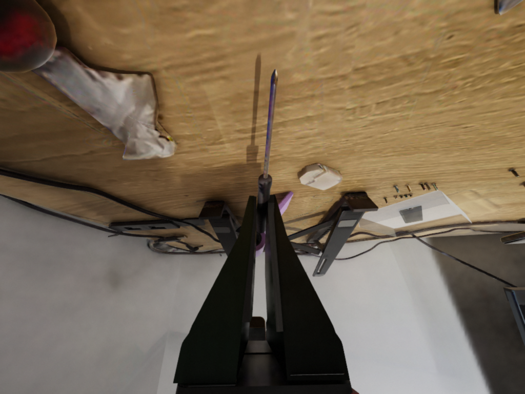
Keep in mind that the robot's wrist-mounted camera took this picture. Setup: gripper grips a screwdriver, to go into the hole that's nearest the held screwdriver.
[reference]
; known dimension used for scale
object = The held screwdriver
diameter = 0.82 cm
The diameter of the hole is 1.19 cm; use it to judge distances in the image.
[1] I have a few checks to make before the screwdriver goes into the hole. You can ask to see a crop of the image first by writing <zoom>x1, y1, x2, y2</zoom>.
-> <zoom>210, 170, 310, 270</zoom>
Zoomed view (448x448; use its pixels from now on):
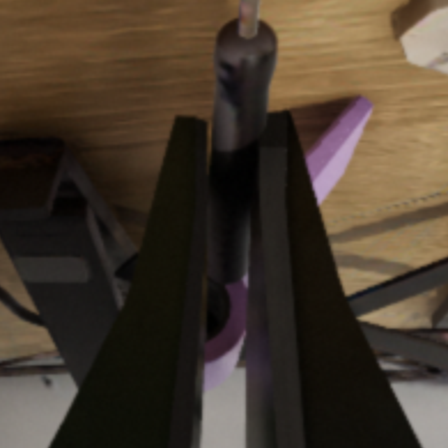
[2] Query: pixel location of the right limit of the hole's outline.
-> (224, 306)
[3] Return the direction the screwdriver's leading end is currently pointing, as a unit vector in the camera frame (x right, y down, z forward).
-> [-0.06, 0.64, 0.77]
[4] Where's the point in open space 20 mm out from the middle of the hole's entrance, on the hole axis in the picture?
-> (193, 278)
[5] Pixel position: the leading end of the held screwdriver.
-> (225, 266)
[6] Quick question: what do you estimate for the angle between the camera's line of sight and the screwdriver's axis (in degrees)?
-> 28.6
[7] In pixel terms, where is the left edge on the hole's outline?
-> (162, 305)
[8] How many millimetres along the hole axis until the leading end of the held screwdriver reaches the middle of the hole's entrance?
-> Hard to tell from nearly end-on: roughly 7 to 23 mm. A look from the side would help.
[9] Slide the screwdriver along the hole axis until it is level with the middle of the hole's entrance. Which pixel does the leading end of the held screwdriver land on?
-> (223, 287)
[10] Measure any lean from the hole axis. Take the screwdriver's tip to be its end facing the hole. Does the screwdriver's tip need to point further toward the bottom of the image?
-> No
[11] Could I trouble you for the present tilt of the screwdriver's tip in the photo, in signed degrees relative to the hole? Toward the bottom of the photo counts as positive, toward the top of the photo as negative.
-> +12.3°
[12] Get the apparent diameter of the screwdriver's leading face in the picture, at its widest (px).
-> 46
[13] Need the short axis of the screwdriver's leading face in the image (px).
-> 41
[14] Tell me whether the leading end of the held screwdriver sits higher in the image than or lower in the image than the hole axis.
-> Higher
